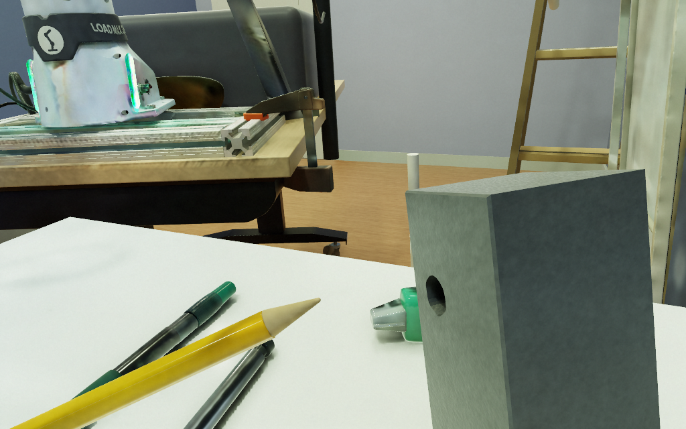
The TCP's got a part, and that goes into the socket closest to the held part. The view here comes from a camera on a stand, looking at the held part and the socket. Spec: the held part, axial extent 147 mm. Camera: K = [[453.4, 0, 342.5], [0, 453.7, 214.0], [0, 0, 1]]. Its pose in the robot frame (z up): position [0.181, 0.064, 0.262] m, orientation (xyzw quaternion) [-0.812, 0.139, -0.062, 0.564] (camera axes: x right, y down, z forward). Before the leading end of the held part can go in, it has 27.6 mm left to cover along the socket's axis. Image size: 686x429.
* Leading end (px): (320, 299)
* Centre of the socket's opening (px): (435, 295)
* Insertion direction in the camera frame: [0.95, -0.16, 0.26]
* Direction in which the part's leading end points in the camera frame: [0.90, -0.43, -0.02]
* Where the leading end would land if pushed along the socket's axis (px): (425, 277)
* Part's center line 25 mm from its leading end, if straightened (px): (213, 321)
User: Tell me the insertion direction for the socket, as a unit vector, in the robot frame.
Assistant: [1.00, 0.00, 0.00]
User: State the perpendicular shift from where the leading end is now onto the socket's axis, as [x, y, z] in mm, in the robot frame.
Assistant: [0.0, -5.7, -2.4]
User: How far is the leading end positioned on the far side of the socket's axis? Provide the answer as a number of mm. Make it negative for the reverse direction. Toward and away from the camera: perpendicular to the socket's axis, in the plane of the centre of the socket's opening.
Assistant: 3.5
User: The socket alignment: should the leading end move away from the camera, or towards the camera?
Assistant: Towards
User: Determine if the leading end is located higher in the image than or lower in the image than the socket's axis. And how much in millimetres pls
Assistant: 5.1 mm higher
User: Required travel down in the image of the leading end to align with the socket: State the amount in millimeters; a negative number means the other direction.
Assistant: 5.1
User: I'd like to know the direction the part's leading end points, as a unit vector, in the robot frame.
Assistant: [0.92, -0.15, 0.36]
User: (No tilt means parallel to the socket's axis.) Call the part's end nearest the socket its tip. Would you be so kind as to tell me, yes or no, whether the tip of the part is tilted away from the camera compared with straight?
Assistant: No
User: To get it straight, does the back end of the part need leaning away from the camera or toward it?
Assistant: Toward the camera
